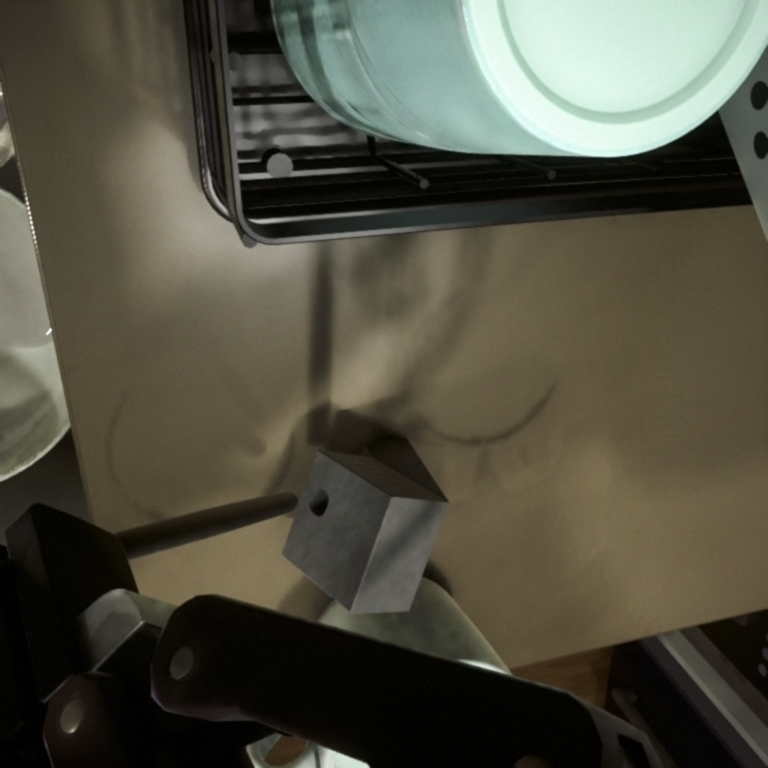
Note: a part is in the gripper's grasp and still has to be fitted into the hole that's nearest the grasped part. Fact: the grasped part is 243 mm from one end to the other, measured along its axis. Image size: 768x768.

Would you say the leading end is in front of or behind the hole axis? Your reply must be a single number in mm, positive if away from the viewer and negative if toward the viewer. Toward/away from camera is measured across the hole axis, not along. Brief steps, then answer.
Leading end at (288, 501), hole at (318, 502)
Gap along the axis ≈ 9.4 mm
Pushed straight in, it lands at (307, 502)
Its miss has a component of 11.5 px away from the viewer
Scale that way ≈ 1.68 px/mm
Offset = 11.5 / 1.68 = 6.8 mm
=> +6.8
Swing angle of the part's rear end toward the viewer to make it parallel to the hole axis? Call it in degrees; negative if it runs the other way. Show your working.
If it were straight, the part would be seen about 51° from end-on
It's seen about 16° from end-on
Its rear end leans 51 - 16 = 35° toward the viewer, so its leading end points away from the viewer
=> -35
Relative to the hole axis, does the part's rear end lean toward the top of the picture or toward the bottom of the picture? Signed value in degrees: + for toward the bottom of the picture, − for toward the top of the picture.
+5
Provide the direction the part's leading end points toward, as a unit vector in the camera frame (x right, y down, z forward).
[0.15, 0.08, 0.99]
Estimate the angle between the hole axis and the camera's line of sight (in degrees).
49°
